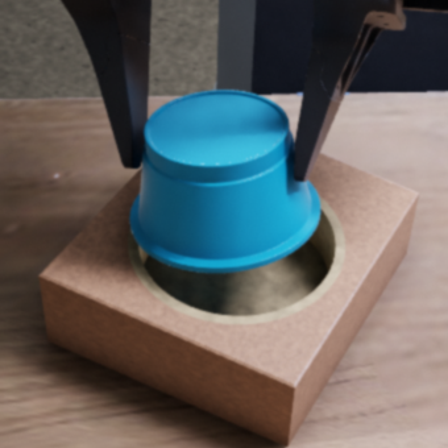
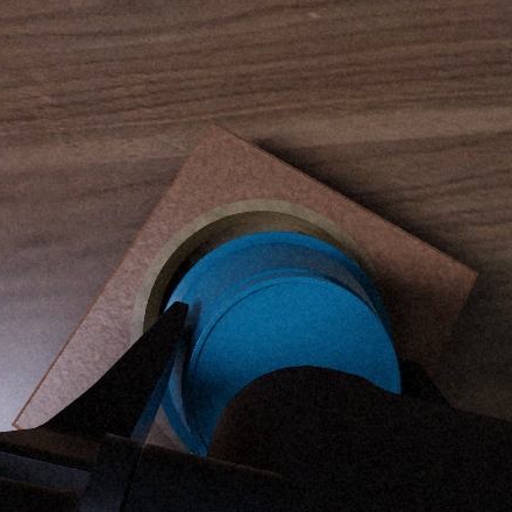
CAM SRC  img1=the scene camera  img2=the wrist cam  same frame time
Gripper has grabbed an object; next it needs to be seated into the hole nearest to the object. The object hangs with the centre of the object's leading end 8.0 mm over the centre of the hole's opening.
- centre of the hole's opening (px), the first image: (239, 240)
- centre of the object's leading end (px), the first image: (227, 213)
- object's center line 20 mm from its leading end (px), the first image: (222, 173)
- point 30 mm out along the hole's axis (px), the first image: (241, 189)
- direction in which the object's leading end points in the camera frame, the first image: [-0.07, 0.79, 0.61]
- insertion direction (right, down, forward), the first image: [-0.20, 0.67, 0.71]
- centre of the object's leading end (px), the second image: (275, 352)
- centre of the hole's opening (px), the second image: (260, 327)
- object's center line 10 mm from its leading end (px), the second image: (279, 359)
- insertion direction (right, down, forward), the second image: [0.00, 0.35, 0.94]
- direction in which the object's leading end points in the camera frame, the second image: [-0.11, 0.18, 0.98]
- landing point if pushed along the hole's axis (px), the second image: (275, 351)
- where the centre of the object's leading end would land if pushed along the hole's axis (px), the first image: (226, 227)
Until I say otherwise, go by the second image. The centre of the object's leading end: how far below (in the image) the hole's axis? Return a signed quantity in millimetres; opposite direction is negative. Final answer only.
7.4
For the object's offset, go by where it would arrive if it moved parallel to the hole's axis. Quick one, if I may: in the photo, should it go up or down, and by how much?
Up, 7.4 mm
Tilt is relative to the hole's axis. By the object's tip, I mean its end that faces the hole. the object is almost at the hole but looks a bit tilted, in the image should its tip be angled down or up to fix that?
its tip should be angled down.
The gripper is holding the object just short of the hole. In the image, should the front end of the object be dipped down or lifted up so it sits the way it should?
down
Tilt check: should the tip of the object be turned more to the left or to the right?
right
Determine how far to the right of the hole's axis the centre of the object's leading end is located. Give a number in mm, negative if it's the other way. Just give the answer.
4.9
